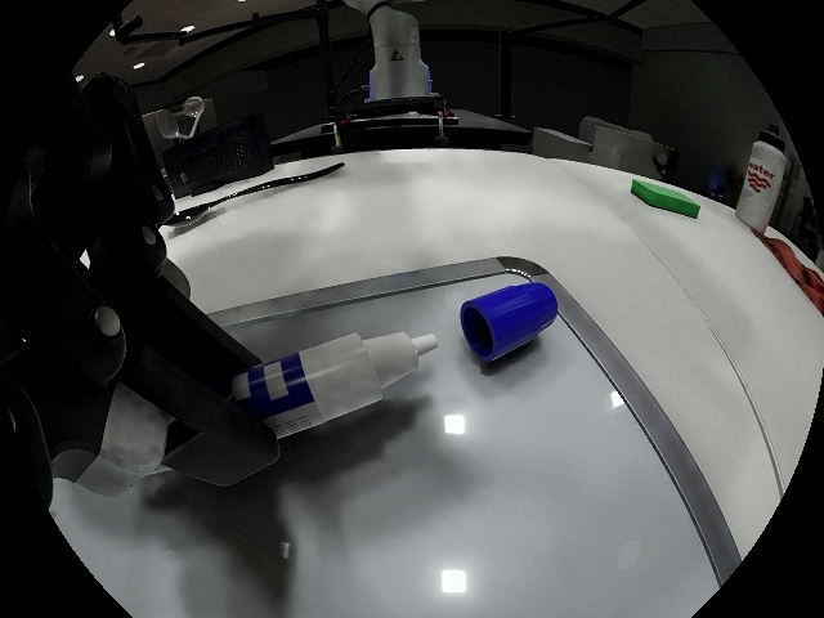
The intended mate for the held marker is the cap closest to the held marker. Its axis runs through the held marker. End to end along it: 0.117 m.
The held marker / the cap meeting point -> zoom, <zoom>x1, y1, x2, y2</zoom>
<zoom>330, 220, 580, 470</zoom>
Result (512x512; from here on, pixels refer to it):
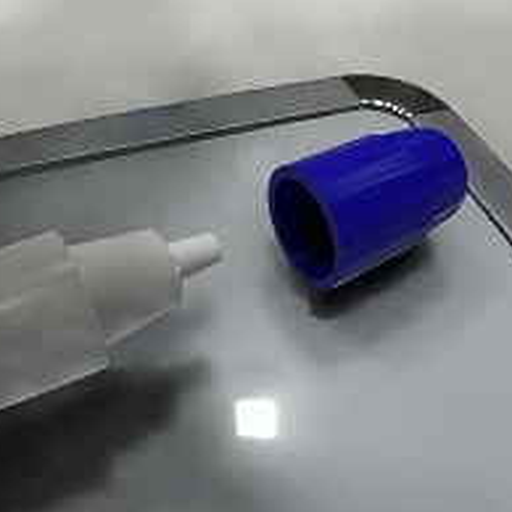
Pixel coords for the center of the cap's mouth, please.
(302, 229)
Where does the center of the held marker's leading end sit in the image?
(213, 247)
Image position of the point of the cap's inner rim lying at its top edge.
(281, 179)
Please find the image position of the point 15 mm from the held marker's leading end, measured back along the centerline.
(104, 289)
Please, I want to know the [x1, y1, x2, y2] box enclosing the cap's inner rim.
[274, 177, 334, 278]
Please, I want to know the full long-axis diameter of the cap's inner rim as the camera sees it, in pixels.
108 px
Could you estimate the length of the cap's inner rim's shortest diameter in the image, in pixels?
48 px
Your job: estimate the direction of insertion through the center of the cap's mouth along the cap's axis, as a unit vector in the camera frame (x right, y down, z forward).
[0.91, -0.31, 0.27]
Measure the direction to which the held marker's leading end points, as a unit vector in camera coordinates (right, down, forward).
[0.89, -0.30, 0.34]
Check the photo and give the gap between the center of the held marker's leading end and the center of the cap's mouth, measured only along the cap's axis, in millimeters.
14 mm
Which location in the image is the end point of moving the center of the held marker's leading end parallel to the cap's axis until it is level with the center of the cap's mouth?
(302, 211)
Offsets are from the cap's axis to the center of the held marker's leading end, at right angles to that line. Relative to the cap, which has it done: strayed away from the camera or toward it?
toward
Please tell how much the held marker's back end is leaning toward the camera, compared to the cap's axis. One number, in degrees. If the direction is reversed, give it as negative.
+4
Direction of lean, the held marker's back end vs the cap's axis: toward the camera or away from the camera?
toward
